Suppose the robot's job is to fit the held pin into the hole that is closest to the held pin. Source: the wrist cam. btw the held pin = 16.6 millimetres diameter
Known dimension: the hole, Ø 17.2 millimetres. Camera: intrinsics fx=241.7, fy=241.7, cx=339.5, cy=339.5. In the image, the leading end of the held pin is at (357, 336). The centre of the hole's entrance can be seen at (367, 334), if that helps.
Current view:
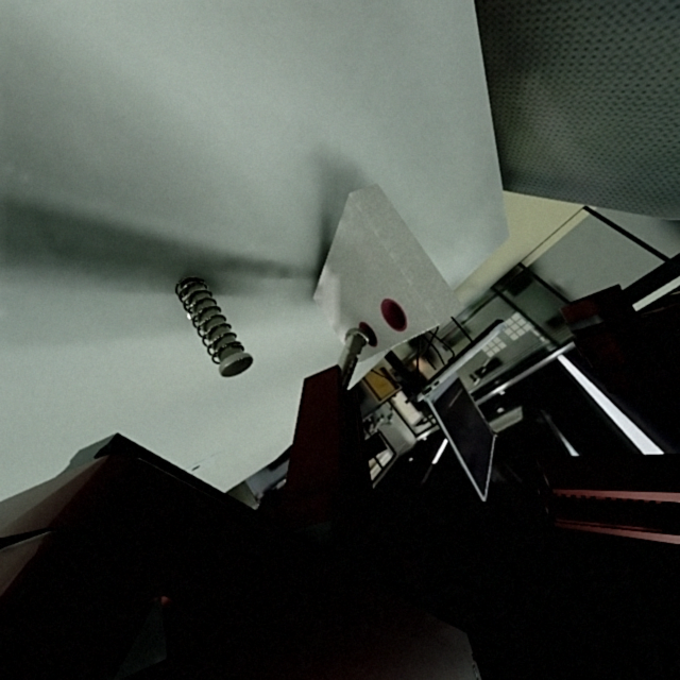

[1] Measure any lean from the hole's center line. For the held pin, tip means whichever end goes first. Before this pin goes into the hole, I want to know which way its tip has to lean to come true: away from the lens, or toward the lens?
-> Toward the lens

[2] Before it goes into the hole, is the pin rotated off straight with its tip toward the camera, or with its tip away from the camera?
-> It's rotated with its tip away from the camera.

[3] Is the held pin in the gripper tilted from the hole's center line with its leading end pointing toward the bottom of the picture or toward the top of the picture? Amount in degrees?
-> up, 25°

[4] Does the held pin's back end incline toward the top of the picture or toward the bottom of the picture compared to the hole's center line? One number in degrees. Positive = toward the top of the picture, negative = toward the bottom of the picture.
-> -25
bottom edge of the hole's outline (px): (374, 344)
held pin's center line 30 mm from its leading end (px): (344, 369)
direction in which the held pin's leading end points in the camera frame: [0.32, -0.68, 0.67]
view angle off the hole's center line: 64°
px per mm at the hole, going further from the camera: 0.6
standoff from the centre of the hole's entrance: 8 mm
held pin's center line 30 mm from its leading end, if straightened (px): (321, 358)
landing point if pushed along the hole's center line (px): (366, 330)
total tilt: 36°
